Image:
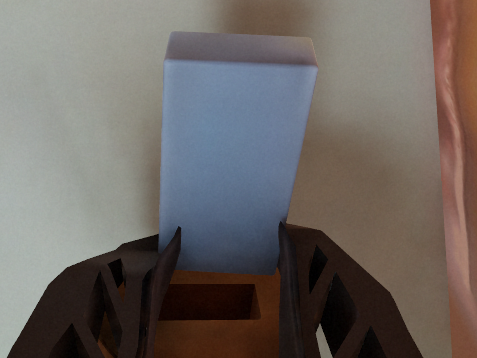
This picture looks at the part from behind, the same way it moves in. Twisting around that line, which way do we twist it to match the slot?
Counterclockwise.

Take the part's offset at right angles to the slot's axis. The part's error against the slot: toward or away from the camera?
Away

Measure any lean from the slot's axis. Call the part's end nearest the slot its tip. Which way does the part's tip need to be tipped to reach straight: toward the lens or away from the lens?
Toward the lens, by 6°.

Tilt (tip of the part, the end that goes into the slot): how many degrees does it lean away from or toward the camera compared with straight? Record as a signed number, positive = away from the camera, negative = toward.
6°

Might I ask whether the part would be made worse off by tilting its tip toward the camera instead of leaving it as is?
No

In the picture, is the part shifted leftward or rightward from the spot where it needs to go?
It's shifted rightward.
